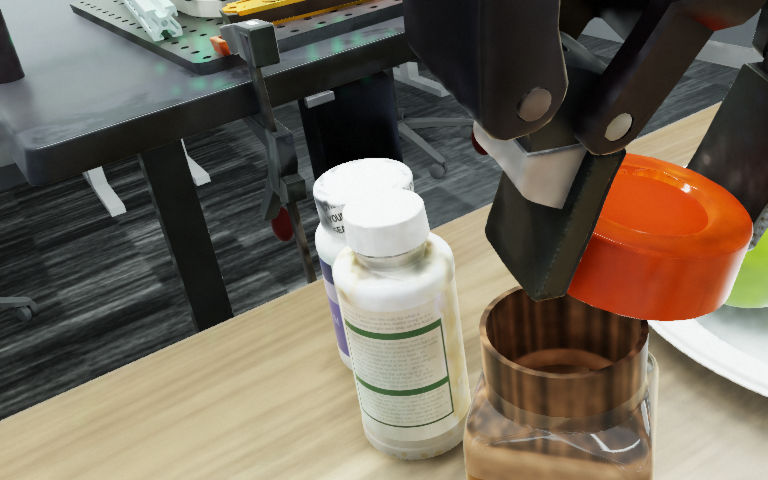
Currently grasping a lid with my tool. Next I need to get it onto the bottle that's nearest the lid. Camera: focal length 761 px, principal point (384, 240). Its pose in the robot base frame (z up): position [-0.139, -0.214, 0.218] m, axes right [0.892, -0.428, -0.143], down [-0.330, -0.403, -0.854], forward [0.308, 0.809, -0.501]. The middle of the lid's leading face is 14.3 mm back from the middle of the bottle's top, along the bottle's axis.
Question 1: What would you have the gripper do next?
Swing the lid's back end 14° to the left, pivoting on its bottom. Move the lid 14 mm to the left and 6 mm toward the viewer. Then slide it straight on.
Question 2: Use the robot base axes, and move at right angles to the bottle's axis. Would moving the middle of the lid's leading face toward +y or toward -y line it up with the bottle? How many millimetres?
+y, 4 mm
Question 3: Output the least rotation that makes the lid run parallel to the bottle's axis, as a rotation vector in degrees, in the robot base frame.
[-9, -11, 0]
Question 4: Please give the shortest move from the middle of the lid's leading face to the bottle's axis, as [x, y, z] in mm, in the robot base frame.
[-14.4, 4.0, 0.0]
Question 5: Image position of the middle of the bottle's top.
(561, 323)
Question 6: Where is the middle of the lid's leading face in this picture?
(624, 257)
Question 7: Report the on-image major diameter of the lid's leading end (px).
214 px
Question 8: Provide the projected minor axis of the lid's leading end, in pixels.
105 px
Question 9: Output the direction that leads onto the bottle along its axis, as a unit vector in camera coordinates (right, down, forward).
[0.14, 0.85, 0.50]
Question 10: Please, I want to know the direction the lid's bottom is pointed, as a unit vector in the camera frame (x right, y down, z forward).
[-0.09, 0.83, 0.55]
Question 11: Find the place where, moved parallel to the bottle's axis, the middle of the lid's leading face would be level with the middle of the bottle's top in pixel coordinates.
(623, 309)
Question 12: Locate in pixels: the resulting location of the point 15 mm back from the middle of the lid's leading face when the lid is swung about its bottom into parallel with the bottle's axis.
(625, 196)
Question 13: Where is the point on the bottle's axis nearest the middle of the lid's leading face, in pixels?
(559, 271)
